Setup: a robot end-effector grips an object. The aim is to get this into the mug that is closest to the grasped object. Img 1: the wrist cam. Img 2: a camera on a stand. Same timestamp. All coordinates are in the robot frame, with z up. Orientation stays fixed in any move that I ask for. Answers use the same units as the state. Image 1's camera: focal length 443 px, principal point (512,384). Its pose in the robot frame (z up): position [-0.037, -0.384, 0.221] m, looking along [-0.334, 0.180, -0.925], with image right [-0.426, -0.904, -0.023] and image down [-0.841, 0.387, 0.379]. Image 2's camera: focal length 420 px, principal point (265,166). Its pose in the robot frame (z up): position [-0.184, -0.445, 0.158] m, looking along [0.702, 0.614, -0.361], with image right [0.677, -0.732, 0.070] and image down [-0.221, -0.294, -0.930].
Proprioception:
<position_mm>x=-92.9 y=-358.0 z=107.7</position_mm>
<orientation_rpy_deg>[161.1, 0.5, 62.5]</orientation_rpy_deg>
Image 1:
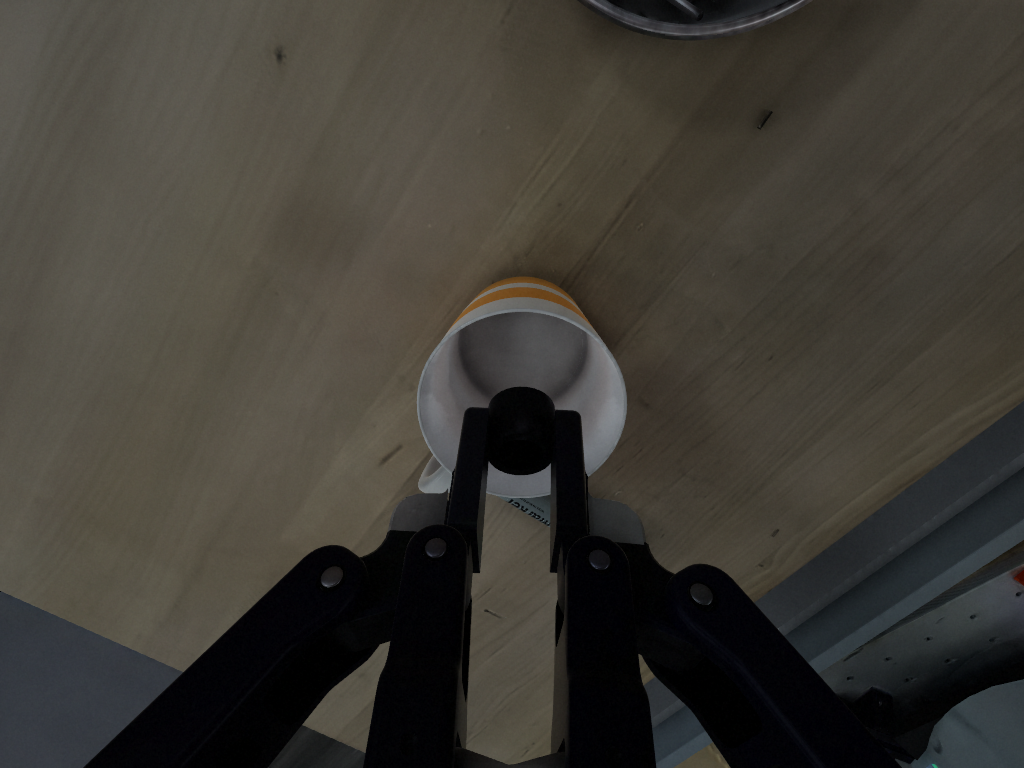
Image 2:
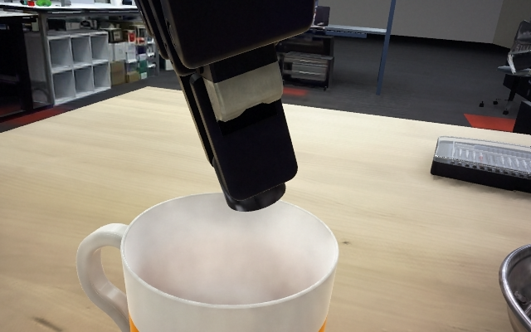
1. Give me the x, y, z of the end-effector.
x=-92.9 y=-358.0 z=107.7

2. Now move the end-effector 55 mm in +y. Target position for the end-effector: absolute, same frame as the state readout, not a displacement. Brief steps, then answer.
Now at x=-92.9 y=-358.0 z=107.7
Move by x=0.0 y=55.0 z=0.0
x: -92.9 + 0.0 = -92.9
y: -358.0 + 55.0 = -303.0
z: 107.7 + 0.0 = 107.7
Answer: x=-92.9 y=-303.0 z=107.7
